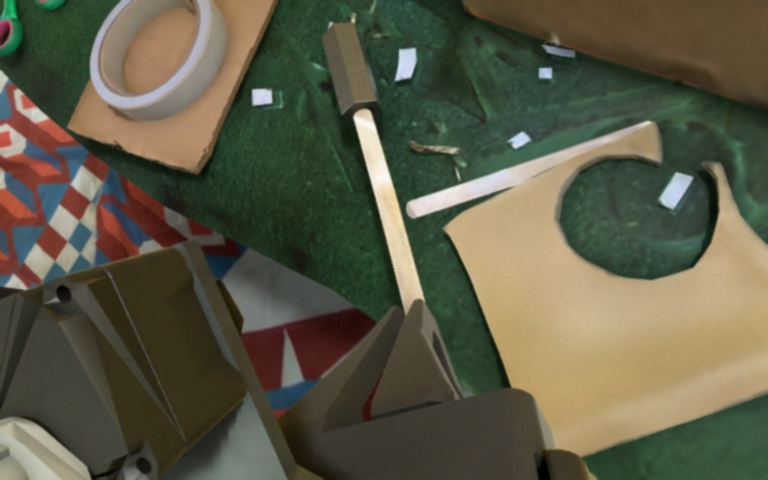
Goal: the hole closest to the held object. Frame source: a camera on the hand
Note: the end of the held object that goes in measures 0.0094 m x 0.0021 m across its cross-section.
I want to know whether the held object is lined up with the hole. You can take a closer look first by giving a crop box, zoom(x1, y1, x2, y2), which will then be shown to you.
zoom(320, 60, 420, 160)
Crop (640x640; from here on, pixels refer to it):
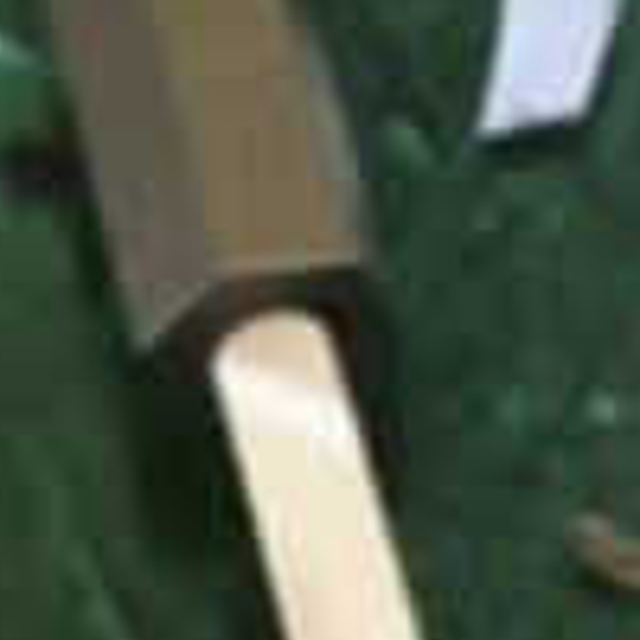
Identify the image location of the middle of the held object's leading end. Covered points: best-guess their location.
(264, 325)
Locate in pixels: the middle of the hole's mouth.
(273, 342)
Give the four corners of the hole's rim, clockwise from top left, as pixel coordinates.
(195, 356), (332, 298), (350, 327), (215, 383)
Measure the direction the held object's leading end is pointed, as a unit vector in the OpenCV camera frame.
[-0.24, -0.91, 0.33]
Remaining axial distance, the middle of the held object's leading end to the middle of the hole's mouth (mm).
2.2 mm
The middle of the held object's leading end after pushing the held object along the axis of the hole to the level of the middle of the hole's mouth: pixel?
(257, 301)
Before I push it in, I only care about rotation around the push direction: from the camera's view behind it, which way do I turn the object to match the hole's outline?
Counterclockwise
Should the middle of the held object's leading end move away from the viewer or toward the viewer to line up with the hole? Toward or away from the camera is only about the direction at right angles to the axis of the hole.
away
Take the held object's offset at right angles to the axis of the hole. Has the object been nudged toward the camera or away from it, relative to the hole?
Toward it
